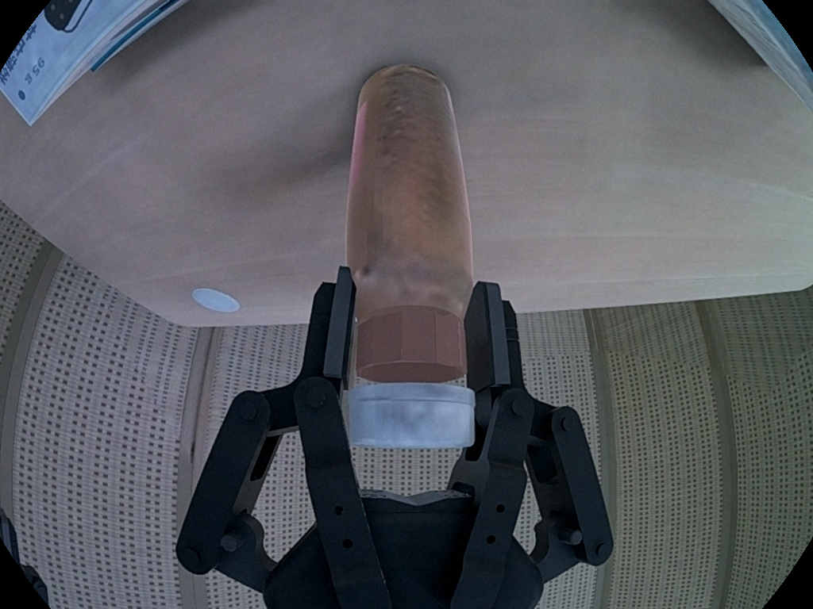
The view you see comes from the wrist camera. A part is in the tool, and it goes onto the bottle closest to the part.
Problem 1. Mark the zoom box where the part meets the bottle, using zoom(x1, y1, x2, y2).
zoom(310, 280, 510, 480)
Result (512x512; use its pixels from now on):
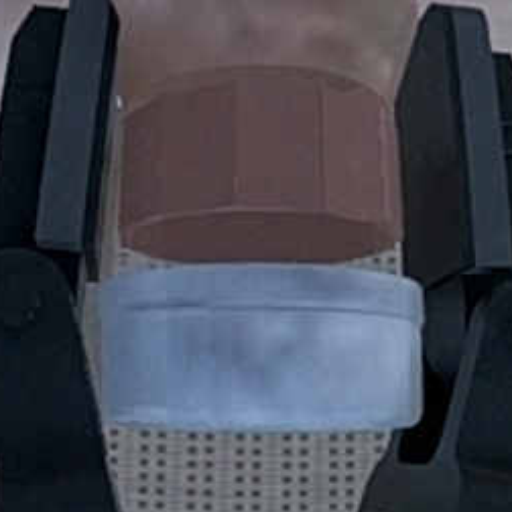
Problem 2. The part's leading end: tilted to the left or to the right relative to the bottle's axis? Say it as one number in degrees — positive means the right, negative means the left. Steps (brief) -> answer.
Leading end at [260, 294]
10 mm back along its center line: [260, 371]
If it were straight, that would be at [259, 371]
The difference has a component of 0.5 px to the right
At about 8.04 px/mm, that's 0.5 / 8.04 = 0.1 mm
Its back end leans asin(0.1 / 10) = 1° that way, so its leading end points to the left
So: -1
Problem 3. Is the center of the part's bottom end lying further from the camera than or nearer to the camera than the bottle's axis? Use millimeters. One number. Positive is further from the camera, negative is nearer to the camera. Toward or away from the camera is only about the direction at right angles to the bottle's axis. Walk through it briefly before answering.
Leading end at [260, 294], bottle at [258, 245]
Gap along the axis ≈ 5.2 mm
Pushed straight on, it lands at [261, 254]
Its miss has a component of 9.7 px further from the camera
Scale that way ≈ 1.69 px/mm
Offset = 9.7 / 1.69 = 5.7 mm
So: 5.7
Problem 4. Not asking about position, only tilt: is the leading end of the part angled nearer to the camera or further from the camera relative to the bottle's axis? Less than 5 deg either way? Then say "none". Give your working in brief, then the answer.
If it were straight, the part would be seen about 81° from end-on
It's seen about 80° from end-on
Its back end leans 81 - 80 = 1° nearer to the camera, so its leading end points further from the camera
So: none
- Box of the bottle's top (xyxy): [116, 208, 401, 271]
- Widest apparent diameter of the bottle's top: 285 px
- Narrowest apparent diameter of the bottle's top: 63 px
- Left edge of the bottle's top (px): [116, 241]
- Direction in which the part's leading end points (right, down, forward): [0.01, -0.90, 0.43]
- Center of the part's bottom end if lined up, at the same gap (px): [258, 286]
